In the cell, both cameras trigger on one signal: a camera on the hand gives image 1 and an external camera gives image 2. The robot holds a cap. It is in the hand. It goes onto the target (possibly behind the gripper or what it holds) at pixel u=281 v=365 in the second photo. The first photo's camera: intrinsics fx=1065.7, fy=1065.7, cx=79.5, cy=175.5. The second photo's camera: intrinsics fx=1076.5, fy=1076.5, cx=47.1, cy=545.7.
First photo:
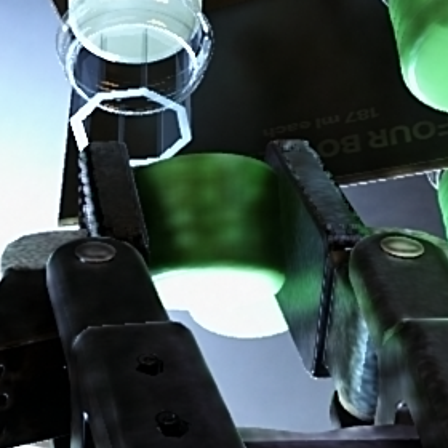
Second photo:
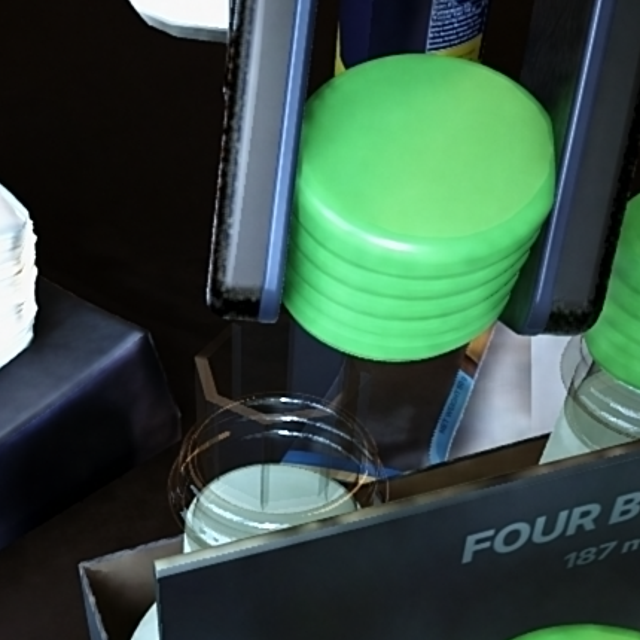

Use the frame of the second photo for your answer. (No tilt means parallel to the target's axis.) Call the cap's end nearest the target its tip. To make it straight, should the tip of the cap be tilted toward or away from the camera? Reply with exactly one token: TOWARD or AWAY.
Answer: TOWARD
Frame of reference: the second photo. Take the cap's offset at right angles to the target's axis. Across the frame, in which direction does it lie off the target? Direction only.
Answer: right
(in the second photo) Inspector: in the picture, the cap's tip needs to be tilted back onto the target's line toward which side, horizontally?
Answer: Right
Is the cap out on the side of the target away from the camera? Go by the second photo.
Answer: Yes
